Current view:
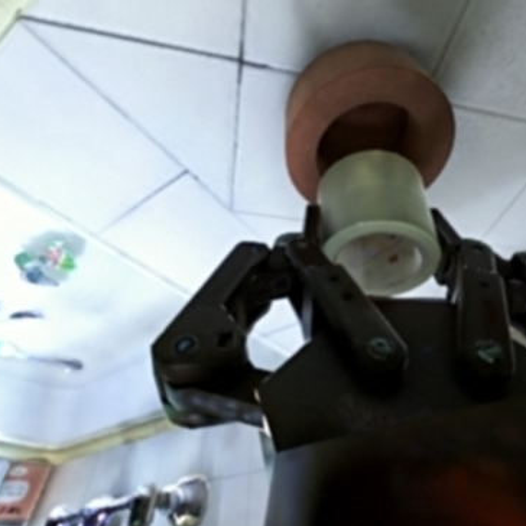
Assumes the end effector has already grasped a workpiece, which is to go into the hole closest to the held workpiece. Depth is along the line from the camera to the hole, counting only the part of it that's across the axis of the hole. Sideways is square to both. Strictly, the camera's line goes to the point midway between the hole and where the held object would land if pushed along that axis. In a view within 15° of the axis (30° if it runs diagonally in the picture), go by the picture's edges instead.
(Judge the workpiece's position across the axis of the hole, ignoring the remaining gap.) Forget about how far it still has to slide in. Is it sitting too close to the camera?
No

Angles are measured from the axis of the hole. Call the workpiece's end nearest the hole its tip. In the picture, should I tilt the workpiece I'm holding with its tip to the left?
Yes

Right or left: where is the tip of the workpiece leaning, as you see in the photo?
right

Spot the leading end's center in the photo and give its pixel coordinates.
[368, 194]

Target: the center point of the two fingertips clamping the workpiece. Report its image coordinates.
[368, 220]

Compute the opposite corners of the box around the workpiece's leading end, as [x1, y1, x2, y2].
[317, 150, 421, 229]

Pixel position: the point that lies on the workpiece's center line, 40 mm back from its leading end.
[375, 250]

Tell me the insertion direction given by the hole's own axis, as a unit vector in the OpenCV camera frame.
[-0.05, -0.70, 0.72]

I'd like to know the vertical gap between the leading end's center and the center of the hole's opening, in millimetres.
10.1 mm

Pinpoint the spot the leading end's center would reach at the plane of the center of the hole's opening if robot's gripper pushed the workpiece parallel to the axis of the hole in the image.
[365, 183]

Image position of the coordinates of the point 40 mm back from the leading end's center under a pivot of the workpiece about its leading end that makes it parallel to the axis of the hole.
[385, 248]

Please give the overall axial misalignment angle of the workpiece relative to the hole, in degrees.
6.6°
